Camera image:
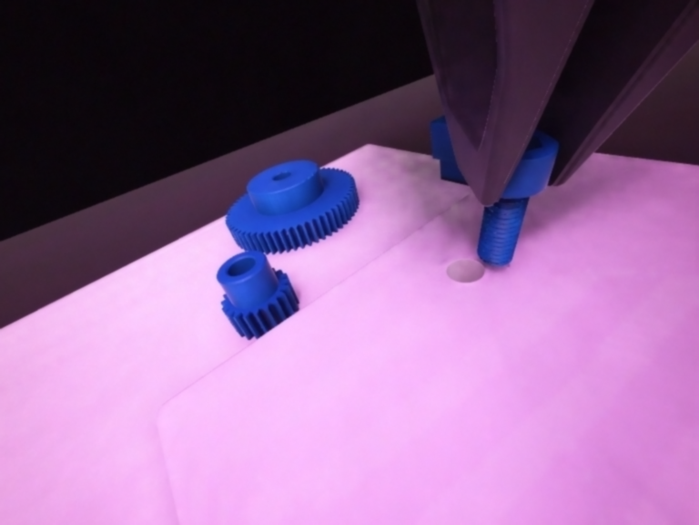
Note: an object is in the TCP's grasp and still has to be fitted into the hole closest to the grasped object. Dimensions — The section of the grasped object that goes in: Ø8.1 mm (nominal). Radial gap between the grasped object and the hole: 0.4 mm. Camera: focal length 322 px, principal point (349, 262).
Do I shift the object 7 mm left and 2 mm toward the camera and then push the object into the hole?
No. Tilt the object's tail end 6 degrees left and 5 degrees away from the camera, pivoting on its leading end. Then make that move, and push it straight in.

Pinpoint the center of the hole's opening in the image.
(465, 270)

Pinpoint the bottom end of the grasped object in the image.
(494, 254)

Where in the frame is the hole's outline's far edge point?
(465, 258)

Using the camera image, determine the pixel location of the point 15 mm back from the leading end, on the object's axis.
(505, 203)

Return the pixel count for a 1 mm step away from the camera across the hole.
2.6

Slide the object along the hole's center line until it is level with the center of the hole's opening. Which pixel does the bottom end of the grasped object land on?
(493, 265)

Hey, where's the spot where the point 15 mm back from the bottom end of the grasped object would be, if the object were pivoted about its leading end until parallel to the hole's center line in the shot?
(497, 199)
